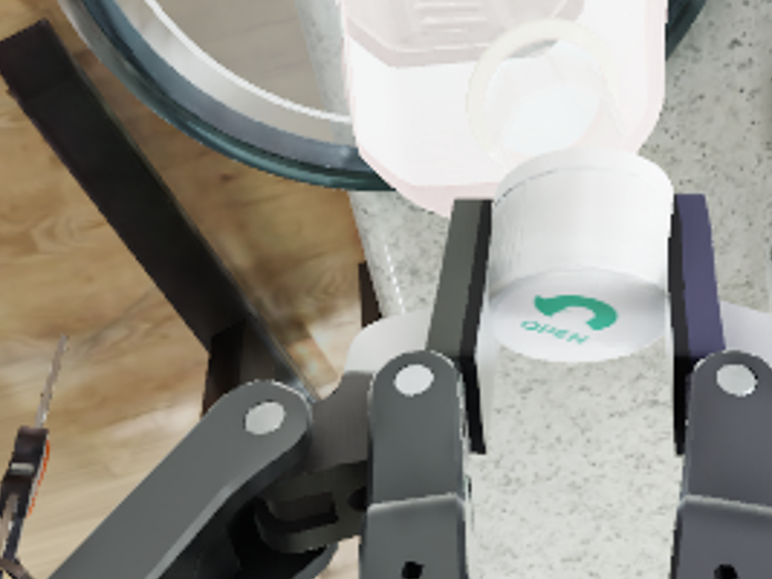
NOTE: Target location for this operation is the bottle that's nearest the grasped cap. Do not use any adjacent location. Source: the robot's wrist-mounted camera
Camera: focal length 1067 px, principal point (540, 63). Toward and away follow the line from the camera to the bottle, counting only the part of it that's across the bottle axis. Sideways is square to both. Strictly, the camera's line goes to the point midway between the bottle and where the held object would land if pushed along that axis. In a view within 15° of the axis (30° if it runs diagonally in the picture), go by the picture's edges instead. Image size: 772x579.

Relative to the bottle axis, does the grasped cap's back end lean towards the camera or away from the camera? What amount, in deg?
away, 20°
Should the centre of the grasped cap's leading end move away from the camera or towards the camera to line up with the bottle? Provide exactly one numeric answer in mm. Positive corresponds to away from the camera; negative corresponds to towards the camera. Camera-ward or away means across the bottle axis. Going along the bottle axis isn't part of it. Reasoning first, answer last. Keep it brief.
Leading end at (583, 200), bottle at (562, 143)
Gap along the axis ≈ 16.7 mm
Pushed straight on, it lands at (563, 158)
Its miss has a component of 13.5 px away from the camera
Scale that way ≈ 4.79 px/mm
Offset = 13.5 / 4.79 = 2.8 mm
Answer: -2.8
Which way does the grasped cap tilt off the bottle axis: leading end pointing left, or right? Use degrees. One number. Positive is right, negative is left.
21
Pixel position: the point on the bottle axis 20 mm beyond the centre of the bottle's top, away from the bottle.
(587, 193)
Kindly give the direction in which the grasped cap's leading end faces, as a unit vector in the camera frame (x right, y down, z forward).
[0.03, -0.73, 0.68]
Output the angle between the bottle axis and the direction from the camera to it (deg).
28°
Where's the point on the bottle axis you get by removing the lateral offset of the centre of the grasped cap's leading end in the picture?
(582, 184)
